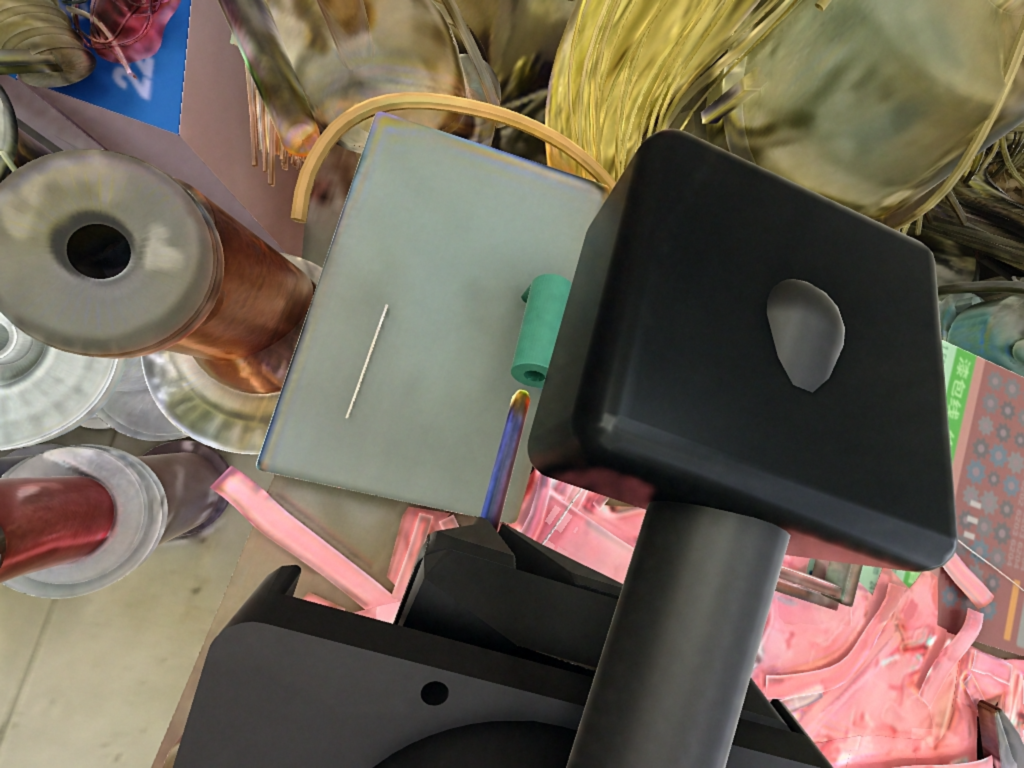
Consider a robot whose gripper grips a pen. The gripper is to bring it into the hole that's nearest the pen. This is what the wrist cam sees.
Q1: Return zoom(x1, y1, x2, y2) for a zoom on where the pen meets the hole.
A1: zoom(470, 360, 590, 480)
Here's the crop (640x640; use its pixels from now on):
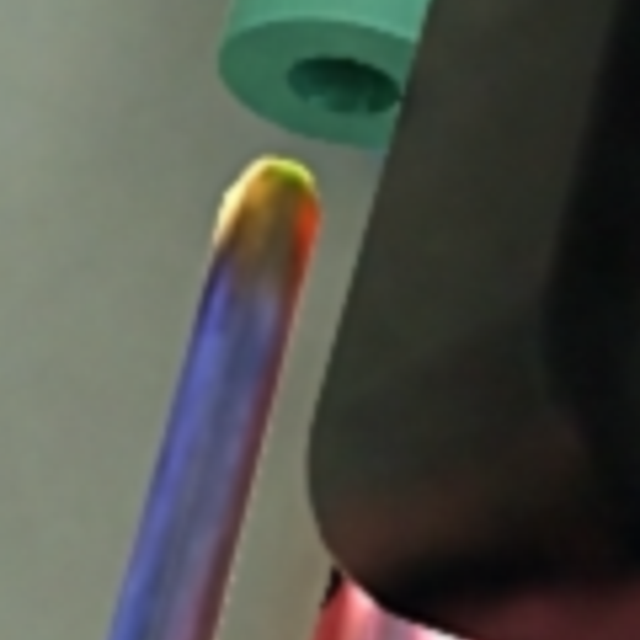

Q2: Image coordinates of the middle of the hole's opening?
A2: (343, 86)

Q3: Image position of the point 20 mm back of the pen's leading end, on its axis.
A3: (226, 386)

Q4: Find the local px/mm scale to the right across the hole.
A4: 11.5

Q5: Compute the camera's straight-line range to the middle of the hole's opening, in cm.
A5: 19.1 cm

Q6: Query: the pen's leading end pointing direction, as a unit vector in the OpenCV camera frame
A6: [0.24, -0.89, 0.38]

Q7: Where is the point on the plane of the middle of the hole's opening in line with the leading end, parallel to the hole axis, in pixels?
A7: (298, 97)

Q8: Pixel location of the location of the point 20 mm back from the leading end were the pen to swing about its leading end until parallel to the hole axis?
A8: (236, 382)

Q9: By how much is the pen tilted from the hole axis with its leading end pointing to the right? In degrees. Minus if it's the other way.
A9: 2.2

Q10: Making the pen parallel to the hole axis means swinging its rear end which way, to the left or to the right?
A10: right

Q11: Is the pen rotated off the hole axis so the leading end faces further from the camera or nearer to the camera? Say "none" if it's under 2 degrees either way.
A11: nearer

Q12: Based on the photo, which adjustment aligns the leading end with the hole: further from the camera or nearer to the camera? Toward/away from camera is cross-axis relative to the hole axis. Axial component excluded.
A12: nearer

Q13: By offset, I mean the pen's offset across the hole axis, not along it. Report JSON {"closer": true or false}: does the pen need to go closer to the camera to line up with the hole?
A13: {"closer": true}
